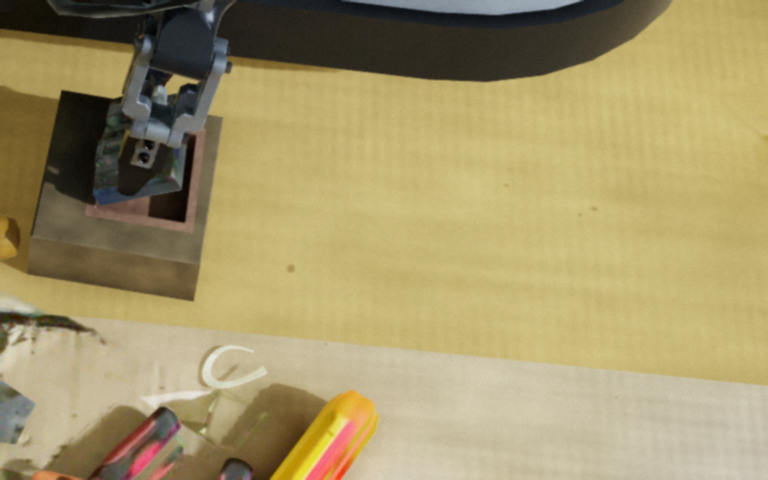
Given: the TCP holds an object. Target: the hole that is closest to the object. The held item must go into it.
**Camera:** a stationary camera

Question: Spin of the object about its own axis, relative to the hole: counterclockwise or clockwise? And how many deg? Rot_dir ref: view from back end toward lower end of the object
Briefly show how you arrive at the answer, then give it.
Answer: Across its lower end, its midline runs from (107, 163) to (189, 146)
Matched to the hole, that would run from (107, 163) to (188, 147)
So it's rolled about 1° counterclockwise
=> 1° counterclockwise
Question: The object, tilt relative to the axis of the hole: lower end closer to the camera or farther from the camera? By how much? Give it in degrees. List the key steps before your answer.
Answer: Lower end at (147, 155)
10 mm back along its center line: (138, 142)
If it were straight, that would be at (149, 142)
The difference has a component of 0.4 px farther from the camera
At about 1.66 px/mm, that's 0.4 / 1.66 = 0.2 mm
Its back end leans asin(0.2 / 10) = 1° that way, so its lower end points closer to the camera
=> 1° closer
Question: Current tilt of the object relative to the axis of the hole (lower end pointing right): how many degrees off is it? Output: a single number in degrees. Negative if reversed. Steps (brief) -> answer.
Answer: Lower end at (147, 155)
10 mm back along its center line: (138, 142)
If it were straight, that would be at (149, 142)
The difference has a component of 11.0 px left
At about 2.14 px/mm, that's 11.0 / 2.14 = 5.1 mm
Its back end leans asin(5.1 / 10) = 31° that way, so its lower end points right
=> +31
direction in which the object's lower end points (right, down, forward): [0.36, 0.59, 0.72]
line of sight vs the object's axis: 49°
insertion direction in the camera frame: [-0.16, 0.59, 0.79]
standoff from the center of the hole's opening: 12.0 mm
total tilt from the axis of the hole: 31°
